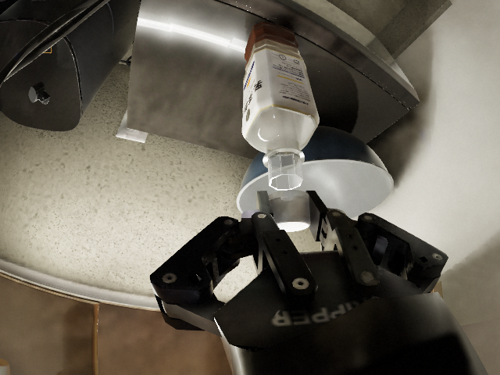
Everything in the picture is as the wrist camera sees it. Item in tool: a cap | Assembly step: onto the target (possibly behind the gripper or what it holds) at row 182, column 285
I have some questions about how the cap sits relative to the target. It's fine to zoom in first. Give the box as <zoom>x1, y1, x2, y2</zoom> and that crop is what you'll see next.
<zoom>240, 150, 340, 250</zoom>
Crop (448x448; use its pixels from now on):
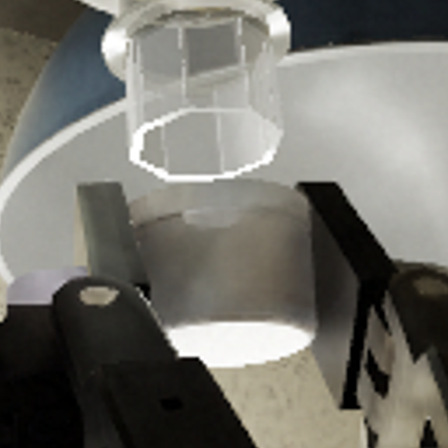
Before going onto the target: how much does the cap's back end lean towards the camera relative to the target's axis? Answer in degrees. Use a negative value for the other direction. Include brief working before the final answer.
If it were straight, the cap would be seen about 66° from end-on
It's seen about 69° from end-on
Its back end leans 69 - 66 = 3° away from the camera, so its leading end points towards the camera
Answer: -3
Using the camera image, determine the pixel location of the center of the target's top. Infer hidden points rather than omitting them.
(205, 146)
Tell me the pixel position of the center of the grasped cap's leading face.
(211, 216)
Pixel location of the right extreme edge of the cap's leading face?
(309, 208)
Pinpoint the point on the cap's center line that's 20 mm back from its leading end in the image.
(221, 337)
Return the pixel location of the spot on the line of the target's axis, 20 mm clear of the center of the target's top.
(214, 257)
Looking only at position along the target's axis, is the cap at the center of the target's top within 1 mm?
no
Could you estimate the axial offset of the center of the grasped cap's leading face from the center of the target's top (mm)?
13.0 mm
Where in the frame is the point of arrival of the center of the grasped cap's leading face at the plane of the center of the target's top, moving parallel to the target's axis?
(206, 145)
